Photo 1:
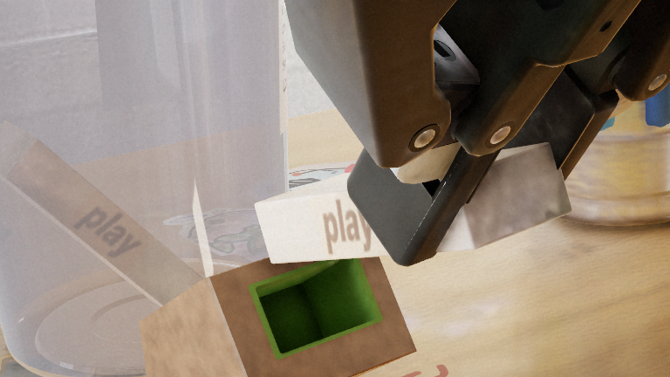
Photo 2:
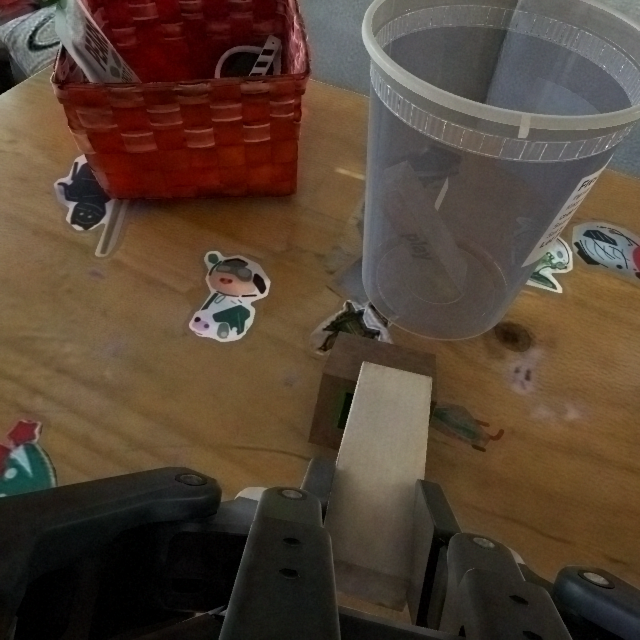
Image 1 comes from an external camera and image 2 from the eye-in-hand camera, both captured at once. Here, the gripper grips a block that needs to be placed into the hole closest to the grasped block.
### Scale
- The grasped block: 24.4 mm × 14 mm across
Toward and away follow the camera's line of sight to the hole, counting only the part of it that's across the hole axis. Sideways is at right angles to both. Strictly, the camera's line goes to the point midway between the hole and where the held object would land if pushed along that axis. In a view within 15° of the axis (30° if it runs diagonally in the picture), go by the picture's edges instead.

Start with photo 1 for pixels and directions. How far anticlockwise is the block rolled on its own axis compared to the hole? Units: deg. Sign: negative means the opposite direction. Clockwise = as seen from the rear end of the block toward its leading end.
1
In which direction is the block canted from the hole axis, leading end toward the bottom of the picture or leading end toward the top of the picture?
up
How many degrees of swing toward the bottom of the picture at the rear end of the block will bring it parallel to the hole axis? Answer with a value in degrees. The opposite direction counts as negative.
-13
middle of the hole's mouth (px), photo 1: (316, 303)
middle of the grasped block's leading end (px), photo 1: (307, 218)
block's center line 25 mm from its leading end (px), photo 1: (367, 211)
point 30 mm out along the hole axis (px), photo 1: (379, 269)
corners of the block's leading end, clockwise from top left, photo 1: (252, 203), (342, 173), (359, 232), (270, 264)
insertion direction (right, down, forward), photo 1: [-0.44, 0.29, 0.85]
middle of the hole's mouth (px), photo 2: (374, 418)
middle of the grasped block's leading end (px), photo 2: (393, 383)
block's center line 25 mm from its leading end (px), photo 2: (384, 433)
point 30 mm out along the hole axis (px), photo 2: (366, 465)
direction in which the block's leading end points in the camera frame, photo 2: [0.22, -0.53, 0.82]
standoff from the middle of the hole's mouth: 4.6 mm
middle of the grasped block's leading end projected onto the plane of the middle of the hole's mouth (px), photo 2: (394, 378)
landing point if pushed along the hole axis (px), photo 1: (298, 223)
